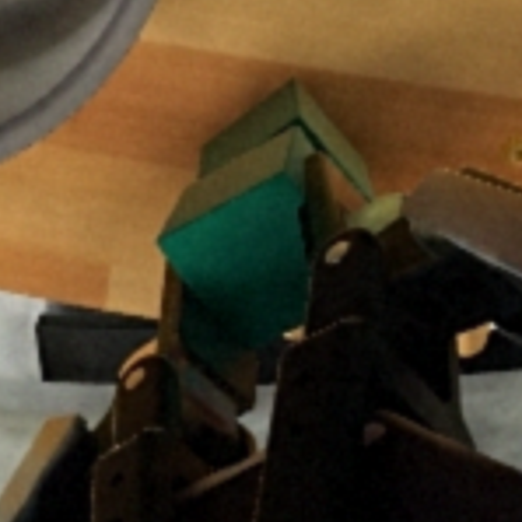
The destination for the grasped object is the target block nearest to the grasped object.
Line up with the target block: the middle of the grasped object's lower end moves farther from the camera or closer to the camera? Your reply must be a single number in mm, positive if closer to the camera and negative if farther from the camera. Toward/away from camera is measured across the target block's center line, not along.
-0.3
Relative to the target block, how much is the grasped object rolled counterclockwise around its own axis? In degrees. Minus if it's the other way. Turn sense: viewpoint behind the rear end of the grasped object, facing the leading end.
-5
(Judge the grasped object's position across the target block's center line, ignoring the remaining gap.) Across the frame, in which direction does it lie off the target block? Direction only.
left
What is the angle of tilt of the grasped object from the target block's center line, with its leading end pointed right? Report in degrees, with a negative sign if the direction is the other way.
7
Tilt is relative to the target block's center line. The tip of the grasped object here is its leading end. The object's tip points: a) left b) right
b
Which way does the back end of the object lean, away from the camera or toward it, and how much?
Toward the camera, 3 degrees.
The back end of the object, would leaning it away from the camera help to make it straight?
Yes
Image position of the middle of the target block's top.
(287, 203)
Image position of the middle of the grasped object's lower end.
(276, 210)
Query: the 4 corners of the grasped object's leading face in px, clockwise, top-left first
(184, 187), (298, 122), (369, 232), (256, 291)
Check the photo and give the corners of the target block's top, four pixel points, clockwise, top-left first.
(193, 193), (300, 115), (380, 212), (275, 284)
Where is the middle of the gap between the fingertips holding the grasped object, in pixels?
(275, 232)
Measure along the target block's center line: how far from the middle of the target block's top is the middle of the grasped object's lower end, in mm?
3.9 mm
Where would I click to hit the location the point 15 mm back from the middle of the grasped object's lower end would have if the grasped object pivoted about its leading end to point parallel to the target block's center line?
(278, 241)
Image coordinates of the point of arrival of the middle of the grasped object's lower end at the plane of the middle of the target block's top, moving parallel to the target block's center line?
(276, 203)
